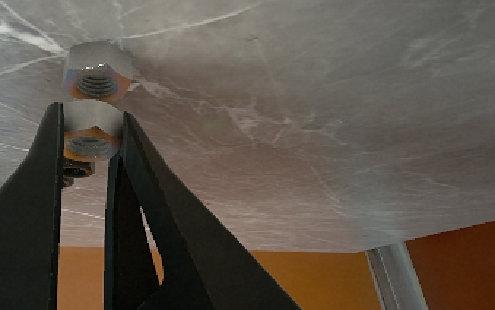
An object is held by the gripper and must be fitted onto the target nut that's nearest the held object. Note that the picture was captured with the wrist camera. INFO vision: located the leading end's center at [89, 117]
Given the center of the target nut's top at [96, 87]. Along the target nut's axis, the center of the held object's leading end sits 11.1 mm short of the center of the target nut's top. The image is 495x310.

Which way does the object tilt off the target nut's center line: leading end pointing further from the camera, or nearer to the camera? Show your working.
Leading end at [89, 117]
10 mm back along its center line: [87, 142]
If it were straight, that would be at [88, 143]
The difference has a component of 0.8 px nearer to the camera
At about 1.17 px/mm, that's 0.8 / 1.17 = 0.7 mm
Its back end leans asin(0.7 / 10) = 4° that way, so its leading end points further from the camera
=> further
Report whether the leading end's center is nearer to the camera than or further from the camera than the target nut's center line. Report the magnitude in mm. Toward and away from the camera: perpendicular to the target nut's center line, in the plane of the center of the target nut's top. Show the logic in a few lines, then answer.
Leading end at [89, 117], target nut at [96, 87]
Gap along the axis ≈ 11.1 mm
Pushed straight on, it lands at [90, 90]
Its miss has a component of 3.4 px further from the camera
Scale that way ≈ 1.45 px/mm
Offset = 3.4 / 1.45 = 2.3 mm
=> 2.3 mm further
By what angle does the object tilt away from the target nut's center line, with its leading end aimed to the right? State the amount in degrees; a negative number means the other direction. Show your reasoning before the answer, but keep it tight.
Leading end at [89, 117]
10 mm back along its center line: [87, 142]
If it were straight, that would be at [88, 143]
The difference has a component of 0.3 px to the left
At about 2.94 px/mm, that's 0.3 / 2.94 = 0.1 mm
Its back end leans asin(0.1 / 10) = 1° that way, so its leading end points to the right
=> 1
